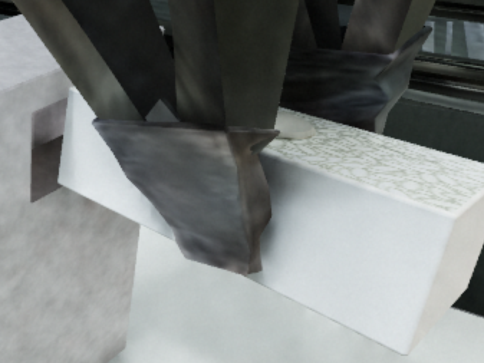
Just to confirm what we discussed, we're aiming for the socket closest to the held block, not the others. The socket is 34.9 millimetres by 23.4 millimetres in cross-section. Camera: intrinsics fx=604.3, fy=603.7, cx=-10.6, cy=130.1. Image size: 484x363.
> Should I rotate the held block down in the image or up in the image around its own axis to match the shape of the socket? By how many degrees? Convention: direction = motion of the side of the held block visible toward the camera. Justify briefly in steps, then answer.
Across its leading end, its midline runs from (104, 169) to (118, 79)
Matched to the socket, that would run from (110, 167) to (111, 81)
So it's rolled about 12° up in the image
Answer: 12 degrees down
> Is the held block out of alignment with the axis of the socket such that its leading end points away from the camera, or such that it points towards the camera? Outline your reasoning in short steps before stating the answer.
If it were straight, the held block would be seen about 57° from end-on
It's seen about 54° from end-on
Its rear end leans 57 - 54 = 3° towards the camera, so its leading end points away from the camera
Answer: Away
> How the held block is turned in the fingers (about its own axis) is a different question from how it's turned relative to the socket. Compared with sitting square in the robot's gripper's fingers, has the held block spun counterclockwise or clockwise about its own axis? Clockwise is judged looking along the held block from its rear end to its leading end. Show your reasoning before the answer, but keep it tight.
Across its leading end, its midline runs from (104, 169) to (118, 79)
Square in the fingers, that would run from (110, 167) to (111, 81)
So it's rolled about 11° clockwise
Answer: Clockwise
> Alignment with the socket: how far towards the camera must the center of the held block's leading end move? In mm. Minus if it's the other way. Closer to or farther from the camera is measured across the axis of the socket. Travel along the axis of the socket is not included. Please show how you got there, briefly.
Leading end at (111, 125), socket at (85, 133)
Gap along the axis ≈ 1.3 mm
Pushed straight in, it lands at (107, 123)
Its miss has a component of 14.7 px away from the camera
Scale that way ≈ 2.39 px/mm
Offset = 14.7 / 2.39 = 6.2 mm
Answer: 6.2
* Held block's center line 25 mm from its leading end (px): (204, 159)
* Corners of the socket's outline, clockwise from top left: (31, 112), (138, 66), (129, 150), (30, 204)
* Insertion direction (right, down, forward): [-0.64, -0.37, 0.68]
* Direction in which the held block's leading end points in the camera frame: [-0.63, -0.29, 0.72]
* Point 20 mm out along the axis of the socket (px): (156, 168)
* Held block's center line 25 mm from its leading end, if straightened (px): (203, 168)
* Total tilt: 5 degrees
